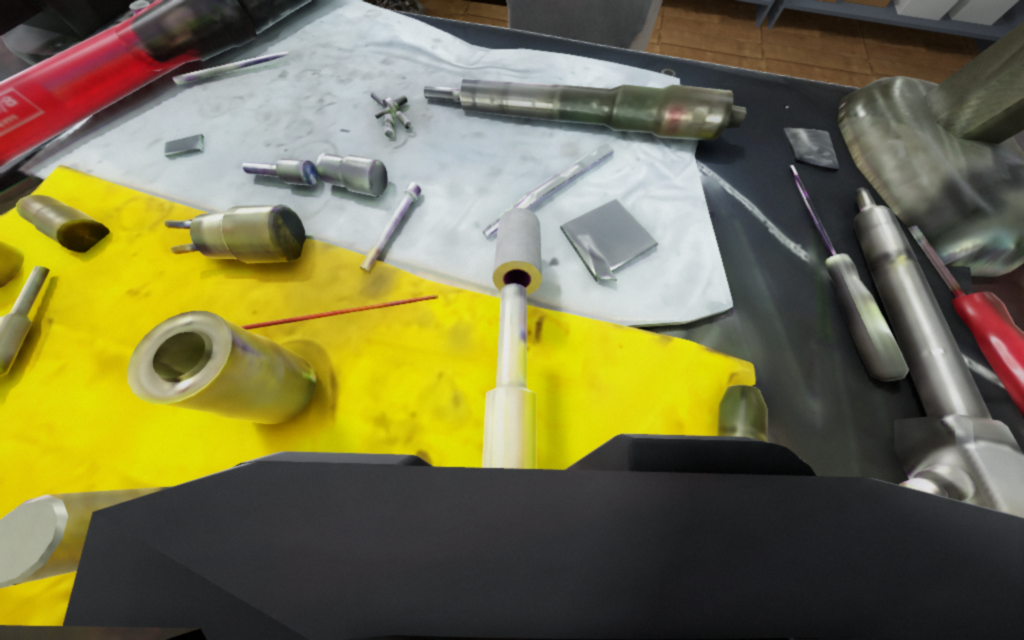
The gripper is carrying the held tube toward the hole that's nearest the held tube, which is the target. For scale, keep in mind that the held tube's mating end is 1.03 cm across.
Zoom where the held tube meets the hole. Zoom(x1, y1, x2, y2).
zoom(390, 200, 590, 400)
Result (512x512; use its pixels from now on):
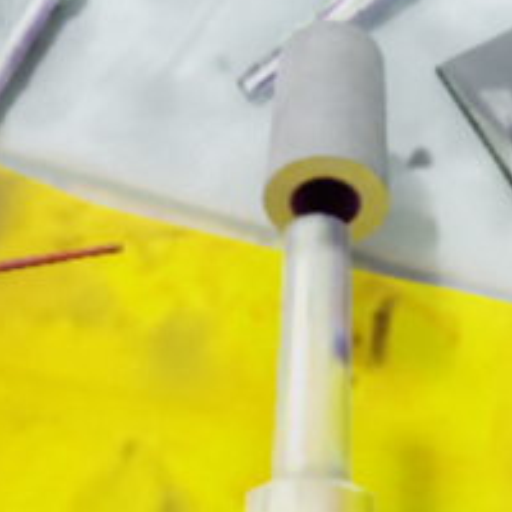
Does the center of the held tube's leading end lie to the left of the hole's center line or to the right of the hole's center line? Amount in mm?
1.1 mm left
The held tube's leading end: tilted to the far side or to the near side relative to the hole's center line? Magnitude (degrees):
16.9 deg to the near side
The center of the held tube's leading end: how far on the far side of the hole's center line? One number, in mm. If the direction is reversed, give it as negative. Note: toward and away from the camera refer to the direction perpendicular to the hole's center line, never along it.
-5.0
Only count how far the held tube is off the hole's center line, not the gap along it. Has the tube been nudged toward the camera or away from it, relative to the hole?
Toward it
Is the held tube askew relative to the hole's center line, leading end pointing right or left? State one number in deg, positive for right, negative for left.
-0.9
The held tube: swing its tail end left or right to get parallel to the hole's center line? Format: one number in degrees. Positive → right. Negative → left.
-0.9
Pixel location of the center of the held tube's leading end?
(317, 227)
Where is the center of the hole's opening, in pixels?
(325, 204)
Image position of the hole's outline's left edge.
(291, 202)
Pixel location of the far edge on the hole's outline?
(324, 228)
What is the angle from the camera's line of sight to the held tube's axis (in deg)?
61.5
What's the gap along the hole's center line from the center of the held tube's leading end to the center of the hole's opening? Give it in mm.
10.7 mm
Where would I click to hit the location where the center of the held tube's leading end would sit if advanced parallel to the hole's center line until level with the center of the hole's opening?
(319, 181)
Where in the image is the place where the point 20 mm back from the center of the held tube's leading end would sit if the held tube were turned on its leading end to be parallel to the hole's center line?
(312, 330)
